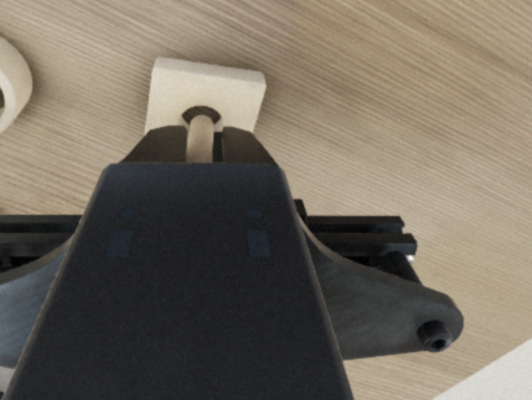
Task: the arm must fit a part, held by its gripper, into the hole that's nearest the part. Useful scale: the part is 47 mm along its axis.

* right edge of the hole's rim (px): [223, 125]
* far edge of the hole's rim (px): [200, 142]
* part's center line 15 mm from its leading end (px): [201, 143]
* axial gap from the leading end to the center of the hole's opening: 2.0 mm
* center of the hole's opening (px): [200, 124]
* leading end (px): [201, 124]
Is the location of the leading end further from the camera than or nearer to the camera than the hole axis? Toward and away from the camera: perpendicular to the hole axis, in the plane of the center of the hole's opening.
nearer
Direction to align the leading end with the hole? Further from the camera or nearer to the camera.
further
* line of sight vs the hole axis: 35 deg
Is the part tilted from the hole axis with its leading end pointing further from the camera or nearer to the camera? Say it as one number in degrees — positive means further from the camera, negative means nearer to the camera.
8
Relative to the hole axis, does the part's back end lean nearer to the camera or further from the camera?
nearer
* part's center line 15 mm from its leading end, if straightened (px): [200, 148]
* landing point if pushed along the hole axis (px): [201, 121]
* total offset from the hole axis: 1.6 mm
